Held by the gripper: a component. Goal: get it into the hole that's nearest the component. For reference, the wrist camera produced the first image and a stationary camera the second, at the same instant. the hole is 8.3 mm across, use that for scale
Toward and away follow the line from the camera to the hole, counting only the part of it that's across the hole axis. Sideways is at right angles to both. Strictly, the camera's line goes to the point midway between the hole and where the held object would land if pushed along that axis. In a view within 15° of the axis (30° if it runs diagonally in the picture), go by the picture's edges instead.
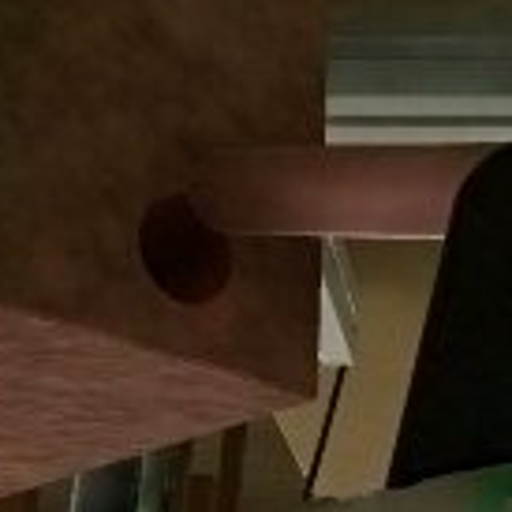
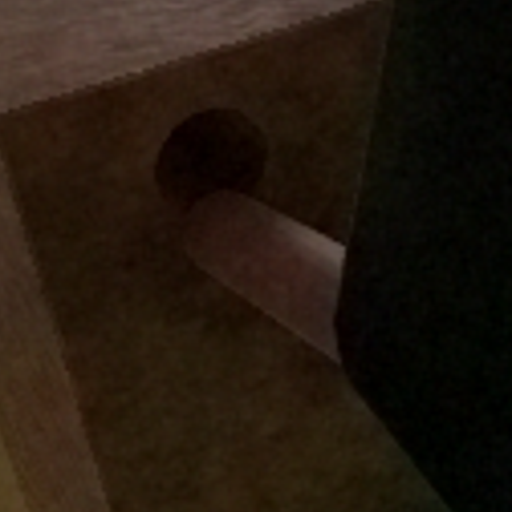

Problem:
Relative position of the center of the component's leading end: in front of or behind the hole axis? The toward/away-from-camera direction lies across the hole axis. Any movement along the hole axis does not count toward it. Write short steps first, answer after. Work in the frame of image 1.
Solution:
Image 1: leading end at [212, 191], hole at [185, 248]
Image 2: leading end at [216, 227], hole at [213, 162]
Let g be the gap along the axis, d the offset away from image 1's camera, and s the offset downward in image 1
s ≈ -3.0 mm
In image 1 it looks 3.3 mm out along the axis: 0.67 g + 0.74 d + 0.01 s = 3.3
In image 2 it looks 3.1 mm across the axis (down is positive): 1.0 d + 0.07 s = 3.1
Solving: g = 1.3 mm, d = 3.3 mm
So: Behind

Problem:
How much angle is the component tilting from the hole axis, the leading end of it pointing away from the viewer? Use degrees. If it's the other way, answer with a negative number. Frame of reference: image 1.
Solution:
8

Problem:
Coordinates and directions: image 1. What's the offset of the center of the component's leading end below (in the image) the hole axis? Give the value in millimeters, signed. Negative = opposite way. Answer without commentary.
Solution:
-3.0
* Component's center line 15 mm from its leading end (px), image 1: [352, 191]
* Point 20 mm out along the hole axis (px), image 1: [381, 167]
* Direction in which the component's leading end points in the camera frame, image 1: [-0.64, -0.03, 0.76]
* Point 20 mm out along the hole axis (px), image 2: [363, 306]
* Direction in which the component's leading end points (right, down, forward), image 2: [-0.58, -0.25, 0.77]
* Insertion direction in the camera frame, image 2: [-0.62, -0.49, 0.62]
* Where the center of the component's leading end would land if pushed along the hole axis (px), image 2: [208, 218]
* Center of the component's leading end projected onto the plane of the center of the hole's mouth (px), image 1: [201, 196]
